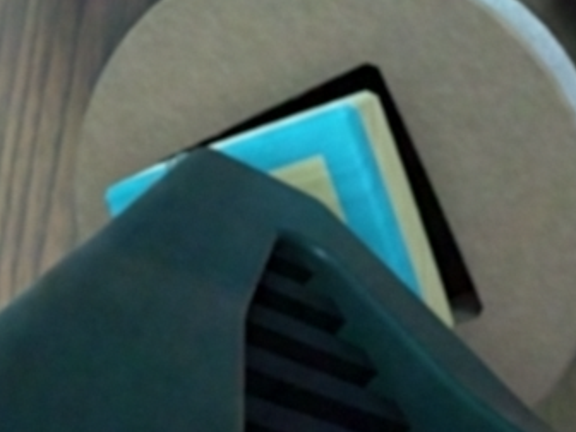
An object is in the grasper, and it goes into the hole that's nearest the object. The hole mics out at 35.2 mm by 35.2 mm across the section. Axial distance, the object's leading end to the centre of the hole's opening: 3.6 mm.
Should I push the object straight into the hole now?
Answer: Not yet. Turn the object 5.5 degrees anticlockwise, as seen from its back end. Then slide it straight in.

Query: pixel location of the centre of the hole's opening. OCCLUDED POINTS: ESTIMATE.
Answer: (313,236)

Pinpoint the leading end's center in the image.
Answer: (303,243)

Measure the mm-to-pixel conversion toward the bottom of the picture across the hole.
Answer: 7.3

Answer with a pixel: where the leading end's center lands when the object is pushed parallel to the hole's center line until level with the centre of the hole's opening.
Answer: (312,235)
